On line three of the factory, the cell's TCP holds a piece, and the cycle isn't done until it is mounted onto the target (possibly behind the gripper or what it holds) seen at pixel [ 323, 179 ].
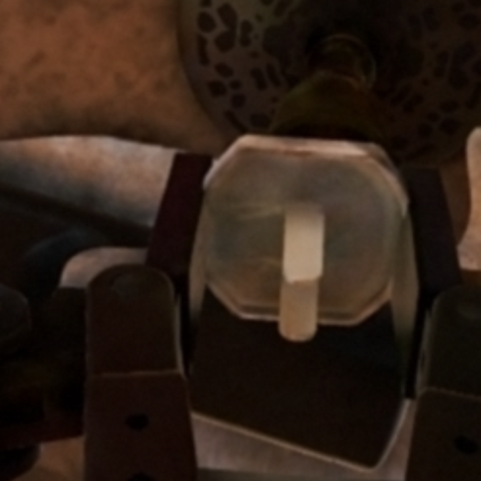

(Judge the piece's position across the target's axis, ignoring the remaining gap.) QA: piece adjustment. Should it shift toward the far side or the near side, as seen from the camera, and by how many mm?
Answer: Far side, 6.3 mm
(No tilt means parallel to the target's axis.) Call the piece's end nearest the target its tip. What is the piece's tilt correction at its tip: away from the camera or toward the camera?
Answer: The tip needs 12° away from the camera.
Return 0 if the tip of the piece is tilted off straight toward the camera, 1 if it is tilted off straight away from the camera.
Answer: 0
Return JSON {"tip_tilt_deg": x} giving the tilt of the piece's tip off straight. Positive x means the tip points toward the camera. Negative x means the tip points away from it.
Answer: {"tip_tilt_deg": 12}
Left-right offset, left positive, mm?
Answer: 2.3 mm
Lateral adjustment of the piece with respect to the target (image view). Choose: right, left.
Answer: Right
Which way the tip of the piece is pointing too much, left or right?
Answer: It points too much to the left.
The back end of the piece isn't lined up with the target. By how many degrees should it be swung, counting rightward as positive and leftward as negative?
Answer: -5°
